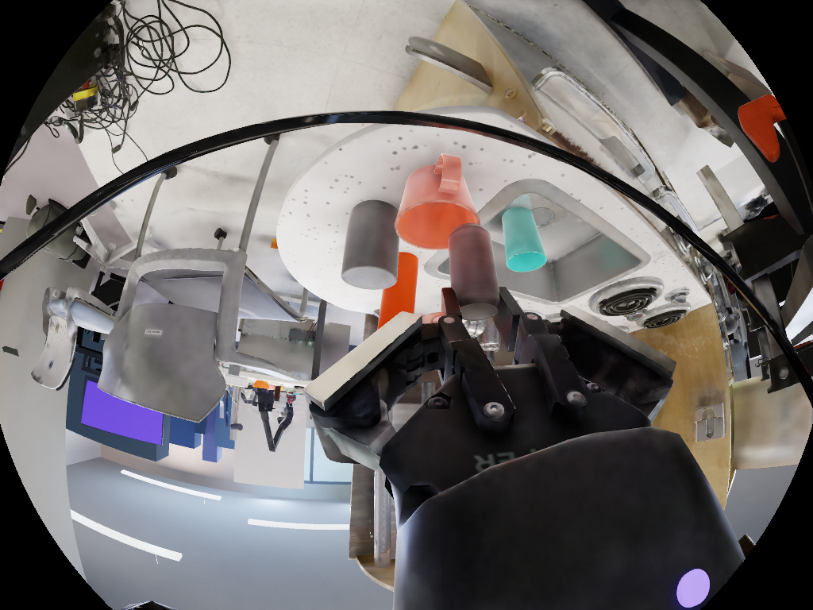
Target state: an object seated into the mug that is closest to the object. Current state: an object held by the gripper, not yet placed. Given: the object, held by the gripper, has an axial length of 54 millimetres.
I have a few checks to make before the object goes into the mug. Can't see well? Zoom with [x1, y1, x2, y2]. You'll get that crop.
[320, 120, 540, 340]
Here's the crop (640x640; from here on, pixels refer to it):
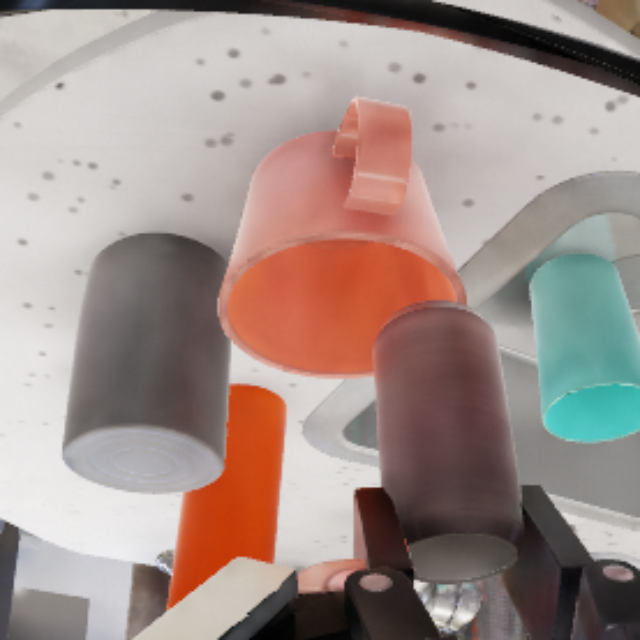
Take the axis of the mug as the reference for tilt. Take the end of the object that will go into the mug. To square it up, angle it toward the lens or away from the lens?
Toward the lens
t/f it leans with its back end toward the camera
true
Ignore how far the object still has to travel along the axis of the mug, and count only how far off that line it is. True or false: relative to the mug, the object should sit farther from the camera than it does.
True
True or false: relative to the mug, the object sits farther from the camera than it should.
False
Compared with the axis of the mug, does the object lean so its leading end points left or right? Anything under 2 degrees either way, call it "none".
none
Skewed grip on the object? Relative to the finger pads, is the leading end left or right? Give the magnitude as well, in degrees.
Right, 2 degrees
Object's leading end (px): [433, 335]
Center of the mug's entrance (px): [342, 315]
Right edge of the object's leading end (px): [489, 332]
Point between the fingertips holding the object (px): [445, 523]
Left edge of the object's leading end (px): [377, 338]
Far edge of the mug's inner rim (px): [350, 375]
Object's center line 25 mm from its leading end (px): [444, 429]
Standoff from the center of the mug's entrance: 11.1 mm
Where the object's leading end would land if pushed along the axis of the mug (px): [429, 295]
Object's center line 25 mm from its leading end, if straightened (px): [442, 435]
